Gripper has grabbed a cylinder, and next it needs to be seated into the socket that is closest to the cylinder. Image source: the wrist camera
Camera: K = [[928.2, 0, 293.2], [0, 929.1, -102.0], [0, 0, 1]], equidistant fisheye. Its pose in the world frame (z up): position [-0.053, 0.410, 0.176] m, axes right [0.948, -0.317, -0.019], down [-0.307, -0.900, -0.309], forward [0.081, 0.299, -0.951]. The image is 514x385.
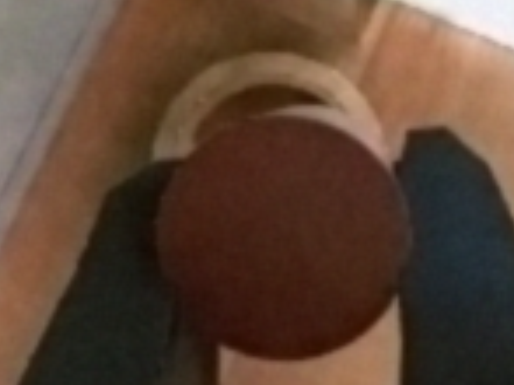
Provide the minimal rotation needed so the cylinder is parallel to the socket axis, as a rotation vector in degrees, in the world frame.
[-5, 5, 0]

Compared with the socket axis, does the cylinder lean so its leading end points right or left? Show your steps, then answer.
Leading end at (308, 189)
50 mm back along its center line: (282, 240)
If it were straight, that would be at (307, 188)
The difference has a component of 25.5 px left
At about 9.46 px/mm, that's 25.5 / 9.46 = 2.7 mm
Its rear end leans asin(2.7 / 50) = 3° that way, so its leading end points right
Answer: Right

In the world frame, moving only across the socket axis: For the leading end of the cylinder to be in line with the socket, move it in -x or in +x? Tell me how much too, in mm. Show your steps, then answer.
Move right ≈ -6.8 mm, along [0.95, -0.32, 0.00]
Move down in the image ≈ -3.6 mm, along [-0.32, -0.95, 0.00]
x: -6.8 × 0.95 + -3.6 × -0.32 = -5.3 mm
Answer: 5.3 mm -x

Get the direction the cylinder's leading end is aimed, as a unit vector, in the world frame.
[0.09, 0.09, -0.99]

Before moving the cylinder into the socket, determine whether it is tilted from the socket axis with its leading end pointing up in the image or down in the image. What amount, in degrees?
6 degrees up

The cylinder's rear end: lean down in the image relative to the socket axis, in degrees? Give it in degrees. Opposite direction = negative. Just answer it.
6

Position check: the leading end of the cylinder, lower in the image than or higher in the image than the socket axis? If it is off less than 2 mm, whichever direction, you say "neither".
Lower

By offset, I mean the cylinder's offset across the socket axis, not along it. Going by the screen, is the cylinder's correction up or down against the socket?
The correction is up on the screen.
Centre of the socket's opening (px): (268, 168)
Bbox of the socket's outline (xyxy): [173, 73, 364, 262]
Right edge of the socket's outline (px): (366, 167)
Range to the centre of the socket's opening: 16.0 cm
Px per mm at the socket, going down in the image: 5.8
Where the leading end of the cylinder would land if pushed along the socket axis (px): (309, 189)
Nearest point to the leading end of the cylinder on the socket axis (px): (266, 166)
